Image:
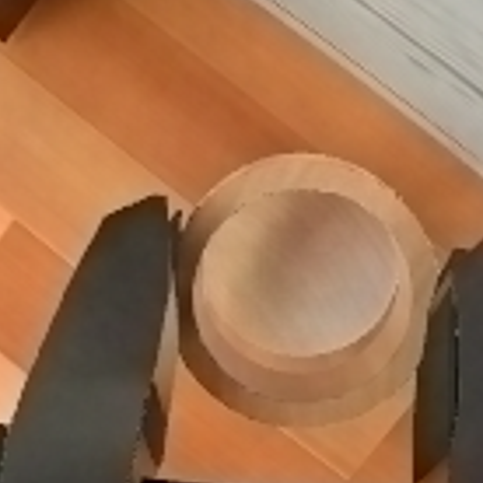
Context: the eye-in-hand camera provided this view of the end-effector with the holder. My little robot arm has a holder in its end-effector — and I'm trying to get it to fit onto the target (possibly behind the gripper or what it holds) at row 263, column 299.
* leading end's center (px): (300, 278)
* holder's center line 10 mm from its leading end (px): (302, 291)
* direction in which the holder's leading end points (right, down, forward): [-0.02, -0.18, 0.98]
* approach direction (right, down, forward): [-0.01, -0.04, 1.00]
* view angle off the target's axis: 2.7 degrees
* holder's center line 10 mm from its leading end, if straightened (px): (301, 282)
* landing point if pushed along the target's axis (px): (299, 270)
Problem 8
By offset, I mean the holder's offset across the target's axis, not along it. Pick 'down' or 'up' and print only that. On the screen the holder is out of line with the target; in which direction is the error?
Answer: down
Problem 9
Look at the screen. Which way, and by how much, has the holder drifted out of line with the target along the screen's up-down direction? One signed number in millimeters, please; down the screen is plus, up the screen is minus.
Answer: +1.3 mm
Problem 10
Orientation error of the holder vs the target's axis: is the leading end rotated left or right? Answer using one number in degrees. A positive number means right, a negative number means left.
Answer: -0.8
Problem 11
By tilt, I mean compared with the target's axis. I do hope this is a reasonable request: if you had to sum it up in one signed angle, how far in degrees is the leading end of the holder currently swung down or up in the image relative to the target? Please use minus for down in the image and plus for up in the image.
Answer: +7.6°
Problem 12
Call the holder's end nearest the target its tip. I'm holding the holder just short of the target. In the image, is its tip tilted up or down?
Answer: Up
